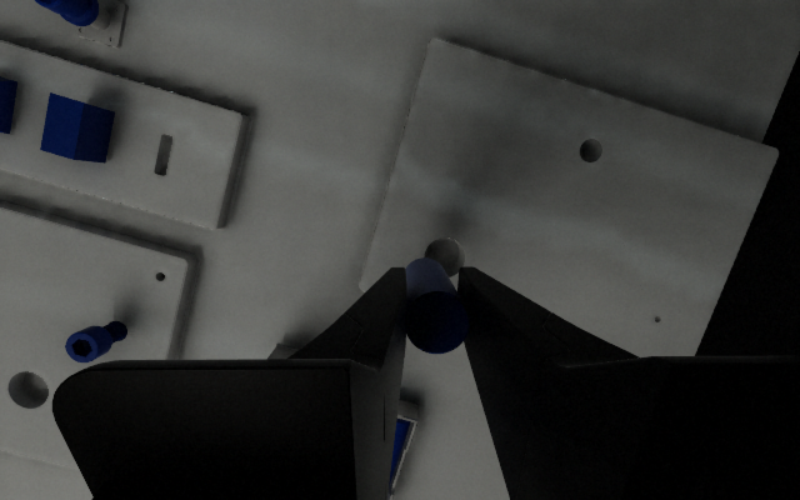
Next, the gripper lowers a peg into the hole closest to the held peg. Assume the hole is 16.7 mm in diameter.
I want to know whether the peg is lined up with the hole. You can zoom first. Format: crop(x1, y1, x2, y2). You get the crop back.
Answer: crop(320, 190, 490, 360)
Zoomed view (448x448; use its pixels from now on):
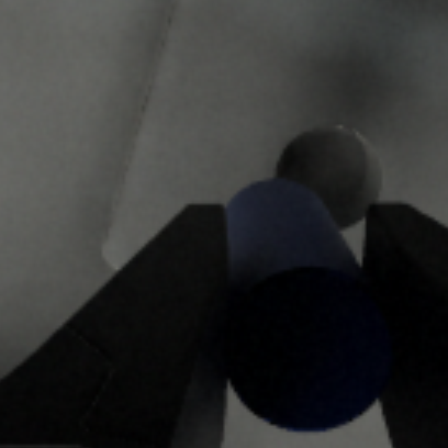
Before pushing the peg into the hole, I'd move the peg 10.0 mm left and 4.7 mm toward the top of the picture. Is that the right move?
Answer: No. That move goes the wrong way. Shift the peg 10.0 mm right and 4.7 mm toward the top of the picture. Then guide it straight in.
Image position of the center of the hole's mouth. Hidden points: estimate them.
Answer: (329, 179)
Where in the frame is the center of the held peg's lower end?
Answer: (275, 234)
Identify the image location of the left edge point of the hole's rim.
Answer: (275, 179)
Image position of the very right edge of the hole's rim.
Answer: (382, 178)
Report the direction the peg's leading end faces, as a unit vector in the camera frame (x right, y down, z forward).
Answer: [0.00, -0.15, 0.99]
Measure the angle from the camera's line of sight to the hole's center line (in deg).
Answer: 12 degrees
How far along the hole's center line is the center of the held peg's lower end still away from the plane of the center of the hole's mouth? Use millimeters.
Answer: Unclear when looking along the axis: about 14 to 32 mm. A look from the side would help.
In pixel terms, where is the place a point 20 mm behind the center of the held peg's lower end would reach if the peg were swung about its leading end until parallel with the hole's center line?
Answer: (288, 270)
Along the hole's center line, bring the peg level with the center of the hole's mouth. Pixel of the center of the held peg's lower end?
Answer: (265, 208)
